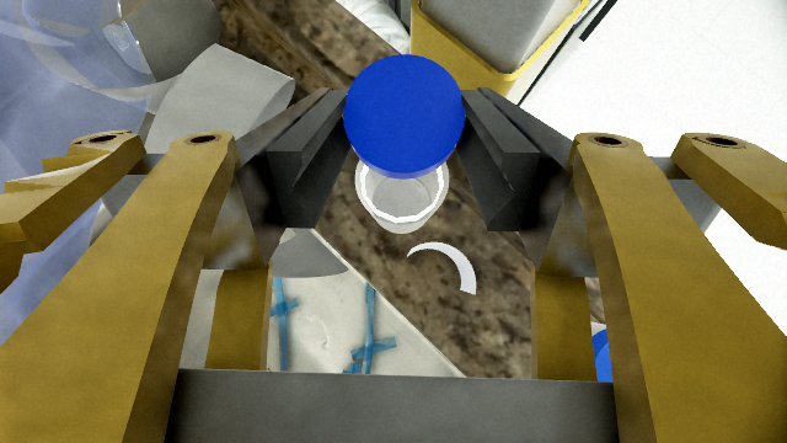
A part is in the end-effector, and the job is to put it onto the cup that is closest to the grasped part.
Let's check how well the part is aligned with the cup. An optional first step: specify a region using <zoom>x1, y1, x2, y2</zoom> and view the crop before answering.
<zoom>230, 30, 500, 300</zoom>
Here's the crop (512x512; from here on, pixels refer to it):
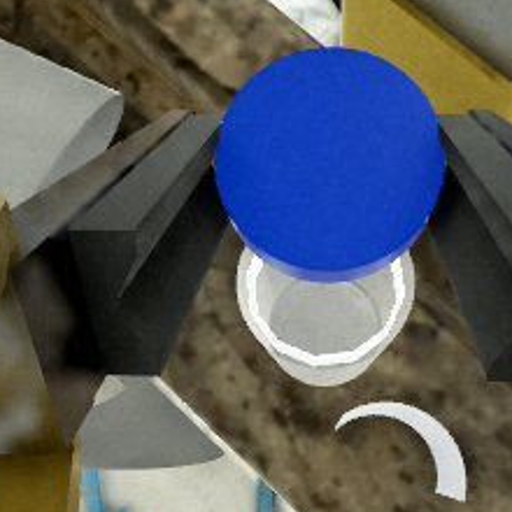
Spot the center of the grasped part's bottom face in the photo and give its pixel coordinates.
(328, 177)
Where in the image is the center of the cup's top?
(325, 283)
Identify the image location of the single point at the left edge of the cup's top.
(245, 281)
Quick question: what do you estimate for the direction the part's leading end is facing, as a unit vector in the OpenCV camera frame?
[0.03, 0.08, 1.00]
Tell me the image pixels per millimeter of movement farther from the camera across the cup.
3.9
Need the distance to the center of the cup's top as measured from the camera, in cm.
14.2 cm
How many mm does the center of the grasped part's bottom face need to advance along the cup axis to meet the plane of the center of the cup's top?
23.2 mm
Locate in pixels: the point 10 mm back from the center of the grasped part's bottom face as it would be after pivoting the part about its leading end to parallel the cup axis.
(329, 152)
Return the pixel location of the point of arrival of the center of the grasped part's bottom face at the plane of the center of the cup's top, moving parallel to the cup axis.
(327, 221)
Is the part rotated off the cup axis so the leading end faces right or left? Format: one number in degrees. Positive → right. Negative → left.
1
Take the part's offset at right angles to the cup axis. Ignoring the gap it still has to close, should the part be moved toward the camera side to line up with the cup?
Yes
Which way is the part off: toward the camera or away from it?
Away from the camera, 16.2 mm.
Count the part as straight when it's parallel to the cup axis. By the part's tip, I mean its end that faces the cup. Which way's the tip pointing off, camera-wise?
Away from the camera.
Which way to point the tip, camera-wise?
Toward the camera.
